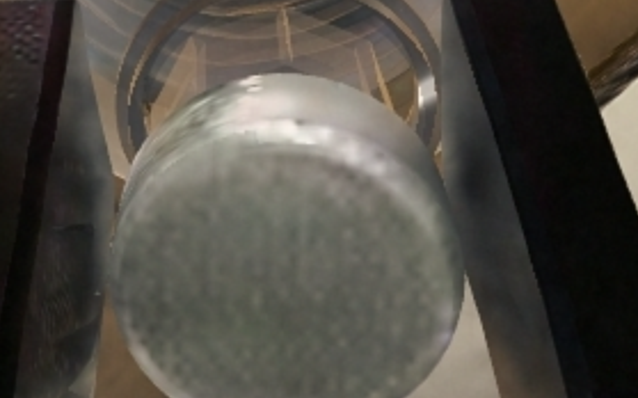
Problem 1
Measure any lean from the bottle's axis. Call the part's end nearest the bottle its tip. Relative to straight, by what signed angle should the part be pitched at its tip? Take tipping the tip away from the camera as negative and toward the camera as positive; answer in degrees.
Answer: +6°
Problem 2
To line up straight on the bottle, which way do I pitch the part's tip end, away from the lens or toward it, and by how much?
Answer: Toward the lens, 6°
